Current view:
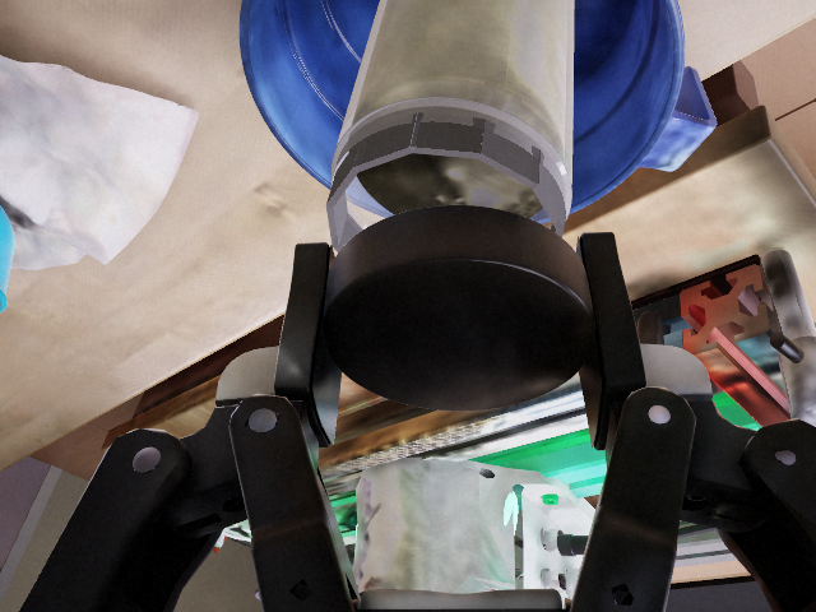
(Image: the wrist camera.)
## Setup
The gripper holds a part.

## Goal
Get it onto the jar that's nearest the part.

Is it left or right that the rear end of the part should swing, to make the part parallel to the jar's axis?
Left

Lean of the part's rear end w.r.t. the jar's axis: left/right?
Right

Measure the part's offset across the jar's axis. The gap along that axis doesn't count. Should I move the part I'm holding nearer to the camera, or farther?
I should move it nearer.

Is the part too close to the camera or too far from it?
Too far

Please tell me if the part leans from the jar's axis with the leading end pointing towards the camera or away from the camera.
Away

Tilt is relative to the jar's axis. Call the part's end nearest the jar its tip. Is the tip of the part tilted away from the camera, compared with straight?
Yes

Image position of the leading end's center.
(456, 294)

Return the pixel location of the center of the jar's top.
(442, 238)

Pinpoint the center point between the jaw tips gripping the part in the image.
(456, 256)

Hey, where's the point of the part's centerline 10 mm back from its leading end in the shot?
(457, 333)

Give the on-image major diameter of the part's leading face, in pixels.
260

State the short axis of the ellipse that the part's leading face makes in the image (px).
163

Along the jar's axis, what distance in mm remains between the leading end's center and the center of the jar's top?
4.2 mm

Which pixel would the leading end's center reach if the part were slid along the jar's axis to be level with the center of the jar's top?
(458, 277)

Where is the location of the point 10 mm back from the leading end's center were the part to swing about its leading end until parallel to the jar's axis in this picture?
(450, 334)
